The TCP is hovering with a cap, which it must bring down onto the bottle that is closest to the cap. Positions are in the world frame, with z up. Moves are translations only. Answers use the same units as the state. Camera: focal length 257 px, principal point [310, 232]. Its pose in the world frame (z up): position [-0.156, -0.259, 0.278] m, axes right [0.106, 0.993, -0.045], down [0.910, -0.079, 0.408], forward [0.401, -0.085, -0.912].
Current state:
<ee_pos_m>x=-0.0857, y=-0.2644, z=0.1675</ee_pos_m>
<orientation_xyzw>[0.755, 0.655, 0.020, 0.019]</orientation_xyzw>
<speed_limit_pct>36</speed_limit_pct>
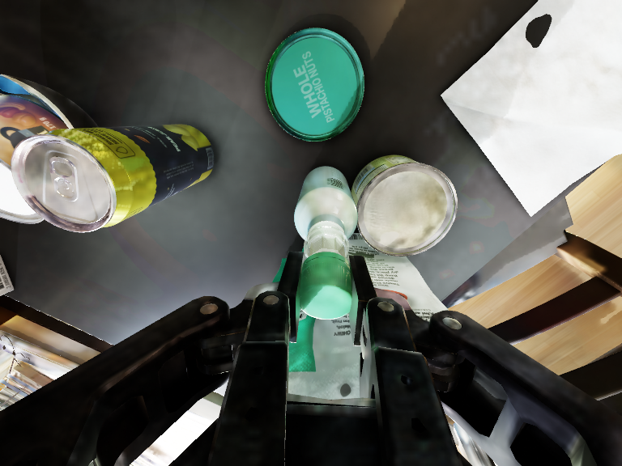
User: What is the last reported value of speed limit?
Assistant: 36%
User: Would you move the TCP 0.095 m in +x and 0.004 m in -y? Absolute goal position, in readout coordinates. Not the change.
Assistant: x=0.0093, y=-0.2684, z=0.1675
